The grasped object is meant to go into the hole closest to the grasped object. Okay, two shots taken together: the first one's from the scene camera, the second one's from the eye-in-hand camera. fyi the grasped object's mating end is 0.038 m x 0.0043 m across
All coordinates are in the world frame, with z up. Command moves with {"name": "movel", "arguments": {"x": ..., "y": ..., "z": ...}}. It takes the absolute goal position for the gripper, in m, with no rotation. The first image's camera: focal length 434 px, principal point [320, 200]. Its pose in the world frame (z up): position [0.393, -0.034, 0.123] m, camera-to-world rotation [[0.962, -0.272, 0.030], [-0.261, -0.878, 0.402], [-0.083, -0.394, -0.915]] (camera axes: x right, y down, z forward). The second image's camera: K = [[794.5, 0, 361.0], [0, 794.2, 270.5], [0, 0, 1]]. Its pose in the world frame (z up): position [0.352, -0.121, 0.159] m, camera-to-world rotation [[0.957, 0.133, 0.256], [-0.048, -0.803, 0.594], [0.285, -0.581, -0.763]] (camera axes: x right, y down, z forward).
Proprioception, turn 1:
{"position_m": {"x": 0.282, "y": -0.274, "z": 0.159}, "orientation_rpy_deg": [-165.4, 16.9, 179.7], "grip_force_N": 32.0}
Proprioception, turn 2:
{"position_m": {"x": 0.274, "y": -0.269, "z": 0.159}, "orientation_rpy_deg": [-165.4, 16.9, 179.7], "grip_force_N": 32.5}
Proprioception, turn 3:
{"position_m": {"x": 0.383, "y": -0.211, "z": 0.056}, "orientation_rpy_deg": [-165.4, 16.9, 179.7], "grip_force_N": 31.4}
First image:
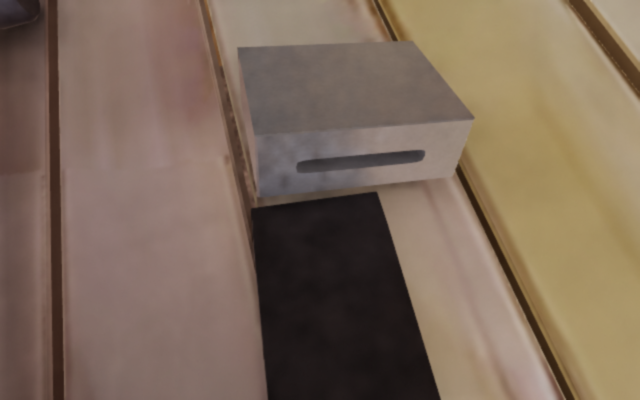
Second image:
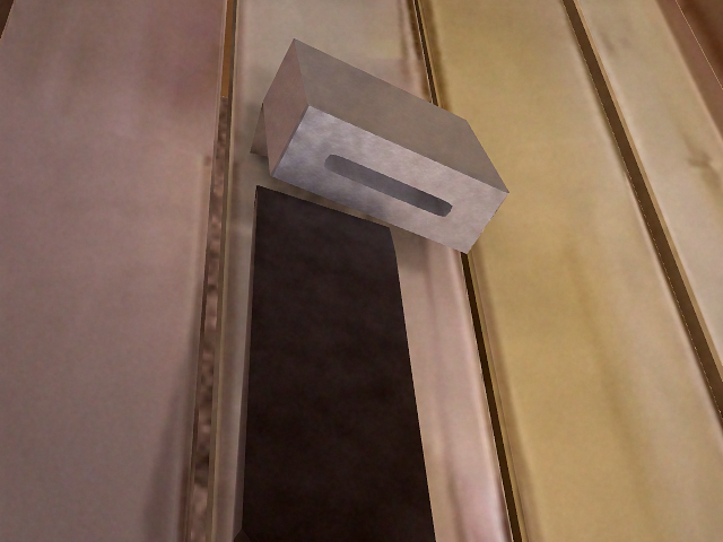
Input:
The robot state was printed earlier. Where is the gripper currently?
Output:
{"x": 0.383, "y": -0.211, "z": 0.056}
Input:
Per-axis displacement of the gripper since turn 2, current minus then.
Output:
{"x": 0.109, "y": 0.058, "z": -0.103}
